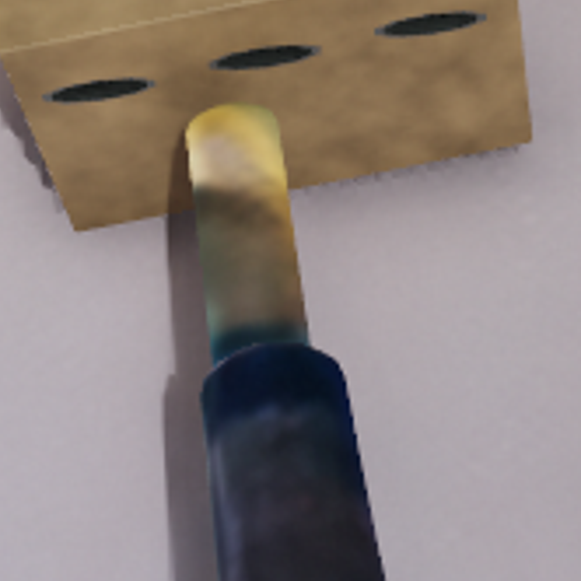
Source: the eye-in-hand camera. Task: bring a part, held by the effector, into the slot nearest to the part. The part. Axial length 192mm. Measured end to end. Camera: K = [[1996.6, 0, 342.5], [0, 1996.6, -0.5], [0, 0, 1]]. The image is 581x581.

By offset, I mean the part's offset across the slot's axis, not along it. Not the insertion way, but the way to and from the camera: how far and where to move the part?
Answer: 2.0 mm closer to the camera
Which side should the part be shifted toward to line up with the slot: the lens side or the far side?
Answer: the lens side
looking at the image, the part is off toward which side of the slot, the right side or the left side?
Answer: the left side
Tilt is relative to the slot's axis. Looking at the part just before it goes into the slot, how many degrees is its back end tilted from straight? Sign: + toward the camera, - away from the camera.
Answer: +9.4°
